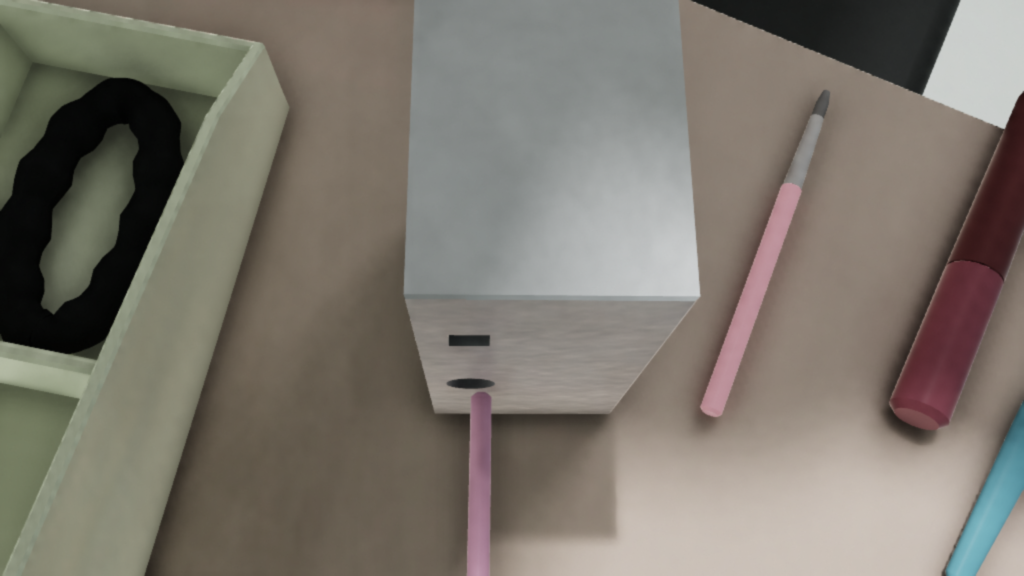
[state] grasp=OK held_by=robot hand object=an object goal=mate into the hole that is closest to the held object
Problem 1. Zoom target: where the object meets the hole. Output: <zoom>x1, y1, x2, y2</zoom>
<zoom>360, 350, 550, 540</zoom>
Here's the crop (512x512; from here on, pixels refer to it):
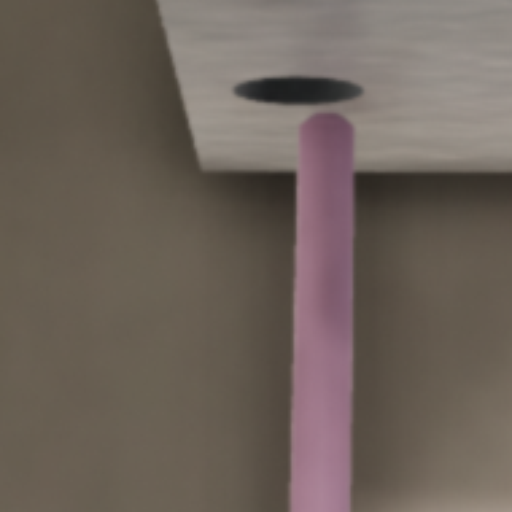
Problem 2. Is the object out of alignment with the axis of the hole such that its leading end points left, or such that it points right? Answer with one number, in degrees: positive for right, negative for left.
1
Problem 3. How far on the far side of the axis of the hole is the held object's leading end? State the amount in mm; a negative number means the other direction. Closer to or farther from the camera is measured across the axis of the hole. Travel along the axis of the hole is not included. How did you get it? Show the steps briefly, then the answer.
Leading end at [326, 118], hole at [298, 91]
Gap along the axis ≈ 1.3 mm
Pushed straight in, it lands at [326, 102]
Its miss has a component of 11.4 px to the far side
Scale that way ≈ 2.69 px/mm
Offset = 11.4 / 2.69 = 4.2 mm
=> 4.2
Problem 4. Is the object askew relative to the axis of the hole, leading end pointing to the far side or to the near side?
Far side
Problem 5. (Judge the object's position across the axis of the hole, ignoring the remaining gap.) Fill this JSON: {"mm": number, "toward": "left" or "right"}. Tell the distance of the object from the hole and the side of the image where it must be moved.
{"mm": 2.2, "toward": "left"}
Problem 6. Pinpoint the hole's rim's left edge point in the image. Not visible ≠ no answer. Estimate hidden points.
[232, 90]
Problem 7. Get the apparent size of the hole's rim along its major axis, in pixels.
131
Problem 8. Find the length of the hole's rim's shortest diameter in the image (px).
28
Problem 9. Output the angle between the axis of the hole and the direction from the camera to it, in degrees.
78
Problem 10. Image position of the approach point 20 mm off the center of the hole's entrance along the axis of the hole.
[295, 354]
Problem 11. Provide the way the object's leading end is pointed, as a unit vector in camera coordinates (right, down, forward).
[0.00, -0.88, 0.48]
